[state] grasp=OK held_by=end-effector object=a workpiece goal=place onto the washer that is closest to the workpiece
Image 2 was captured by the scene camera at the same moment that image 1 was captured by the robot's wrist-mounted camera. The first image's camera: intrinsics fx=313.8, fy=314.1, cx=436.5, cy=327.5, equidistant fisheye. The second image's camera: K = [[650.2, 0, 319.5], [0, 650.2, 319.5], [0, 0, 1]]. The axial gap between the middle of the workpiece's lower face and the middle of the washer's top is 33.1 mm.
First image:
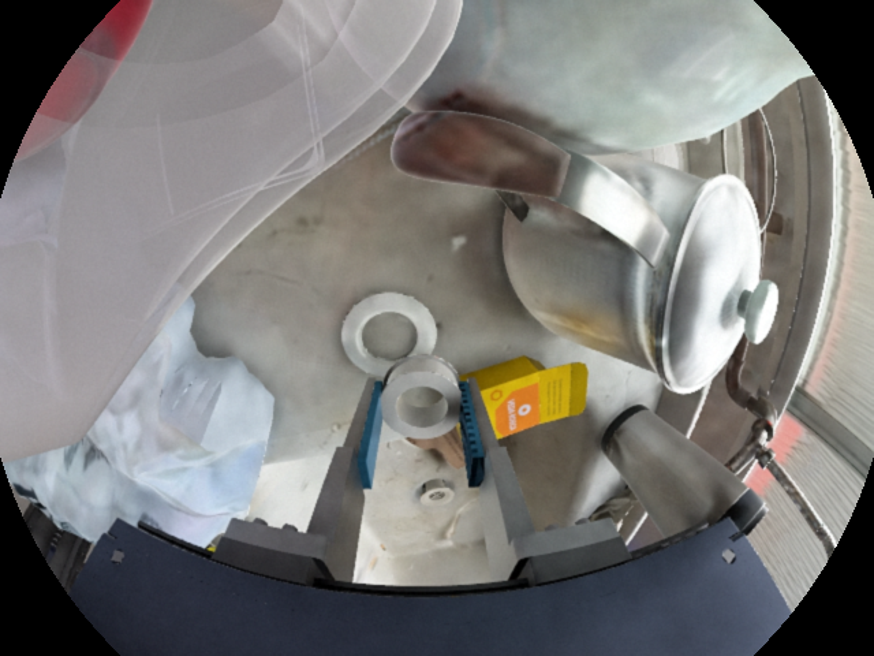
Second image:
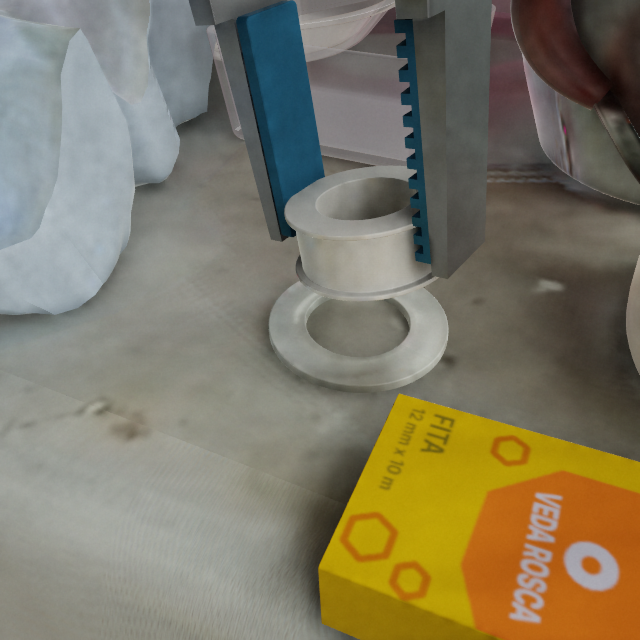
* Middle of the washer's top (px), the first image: (389, 337)
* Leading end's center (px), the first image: (422, 388)
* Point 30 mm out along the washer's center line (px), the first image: (393, 365)
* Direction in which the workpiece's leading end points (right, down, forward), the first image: [-0.03, -0.38, 0.92]
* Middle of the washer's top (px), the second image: (357, 319)
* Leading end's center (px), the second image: (373, 259)
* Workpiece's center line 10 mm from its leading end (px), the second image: (368, 220)
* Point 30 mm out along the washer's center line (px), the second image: (358, 230)
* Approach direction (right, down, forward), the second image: [0.03, 0.76, 0.65]
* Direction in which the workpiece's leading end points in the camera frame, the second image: [0.16, 0.82, 0.55]
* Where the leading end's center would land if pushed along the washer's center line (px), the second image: (371, 361)
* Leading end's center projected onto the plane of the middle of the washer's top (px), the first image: (412, 355)
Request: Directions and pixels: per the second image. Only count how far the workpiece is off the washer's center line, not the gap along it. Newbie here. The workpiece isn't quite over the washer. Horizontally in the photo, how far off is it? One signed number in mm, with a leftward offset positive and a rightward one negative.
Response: -3.8 mm
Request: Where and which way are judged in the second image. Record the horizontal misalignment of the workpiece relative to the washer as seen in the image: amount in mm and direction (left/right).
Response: 3.8 mm right
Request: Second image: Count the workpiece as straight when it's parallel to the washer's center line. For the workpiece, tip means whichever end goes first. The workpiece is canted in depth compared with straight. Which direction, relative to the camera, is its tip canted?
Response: Toward the camera
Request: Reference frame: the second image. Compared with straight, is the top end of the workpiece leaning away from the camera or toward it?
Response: Away
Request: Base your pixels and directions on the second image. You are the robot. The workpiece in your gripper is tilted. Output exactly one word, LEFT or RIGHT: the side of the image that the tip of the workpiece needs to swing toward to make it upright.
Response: LEFT
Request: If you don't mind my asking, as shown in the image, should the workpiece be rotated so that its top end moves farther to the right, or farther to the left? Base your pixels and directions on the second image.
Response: Its top end should move 7.4° farther to the right.
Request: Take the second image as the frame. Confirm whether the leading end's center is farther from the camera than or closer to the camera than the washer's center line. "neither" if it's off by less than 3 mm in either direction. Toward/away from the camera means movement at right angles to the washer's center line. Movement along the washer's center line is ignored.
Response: Closer
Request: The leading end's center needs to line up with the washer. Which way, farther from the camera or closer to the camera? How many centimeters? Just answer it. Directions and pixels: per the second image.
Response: 1.68 cm farther
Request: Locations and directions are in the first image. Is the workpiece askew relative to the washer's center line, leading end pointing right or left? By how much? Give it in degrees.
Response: 9.4° right
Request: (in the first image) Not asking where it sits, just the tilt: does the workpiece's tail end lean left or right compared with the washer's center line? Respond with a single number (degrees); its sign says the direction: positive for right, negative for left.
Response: -9.4
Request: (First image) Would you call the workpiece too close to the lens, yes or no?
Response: No
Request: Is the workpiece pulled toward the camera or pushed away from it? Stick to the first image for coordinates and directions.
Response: pushed
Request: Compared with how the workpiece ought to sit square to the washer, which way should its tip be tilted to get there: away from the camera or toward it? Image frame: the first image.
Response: Toward it
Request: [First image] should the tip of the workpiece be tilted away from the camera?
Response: no
